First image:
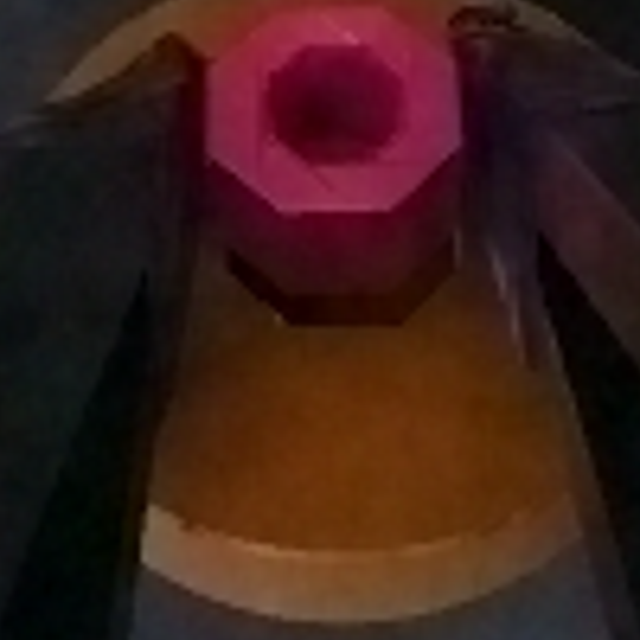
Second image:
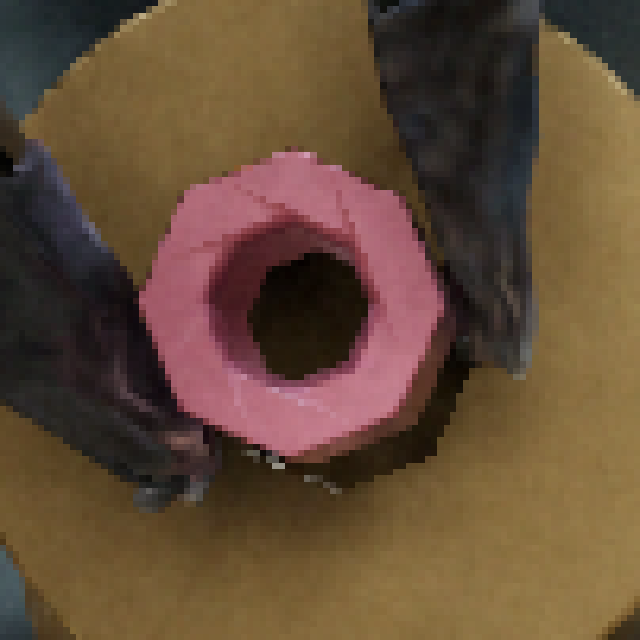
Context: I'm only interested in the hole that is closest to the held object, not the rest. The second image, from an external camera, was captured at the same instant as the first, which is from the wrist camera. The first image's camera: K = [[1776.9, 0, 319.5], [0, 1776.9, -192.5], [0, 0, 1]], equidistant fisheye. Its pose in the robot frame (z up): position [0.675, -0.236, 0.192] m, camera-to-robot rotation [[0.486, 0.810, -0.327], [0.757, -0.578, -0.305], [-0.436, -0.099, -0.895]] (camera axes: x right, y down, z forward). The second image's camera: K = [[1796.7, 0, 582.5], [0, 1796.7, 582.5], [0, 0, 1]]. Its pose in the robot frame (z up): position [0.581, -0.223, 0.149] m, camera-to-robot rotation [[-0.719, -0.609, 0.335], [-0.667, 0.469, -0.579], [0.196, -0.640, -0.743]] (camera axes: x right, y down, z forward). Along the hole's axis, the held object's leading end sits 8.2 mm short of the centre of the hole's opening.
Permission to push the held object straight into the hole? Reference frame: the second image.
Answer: No. Move the held object 2 mm toward the bottom of the picture. Then push it straight in.
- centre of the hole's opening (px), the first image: [343, 226]
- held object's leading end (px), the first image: [336, 193]
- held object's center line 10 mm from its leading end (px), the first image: [334, 126]
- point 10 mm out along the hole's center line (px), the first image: [341, 164]
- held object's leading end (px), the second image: [319, 322]
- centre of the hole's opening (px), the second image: [337, 355]
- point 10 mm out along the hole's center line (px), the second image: [318, 344]
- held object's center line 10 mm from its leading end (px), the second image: [297, 308]
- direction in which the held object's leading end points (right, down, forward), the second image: [0.01, -0.05, 1.00]
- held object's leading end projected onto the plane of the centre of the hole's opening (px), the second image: [335, 332]
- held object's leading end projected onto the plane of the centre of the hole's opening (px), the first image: [338, 243]
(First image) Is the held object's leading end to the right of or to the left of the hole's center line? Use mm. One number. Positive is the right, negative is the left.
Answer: 0
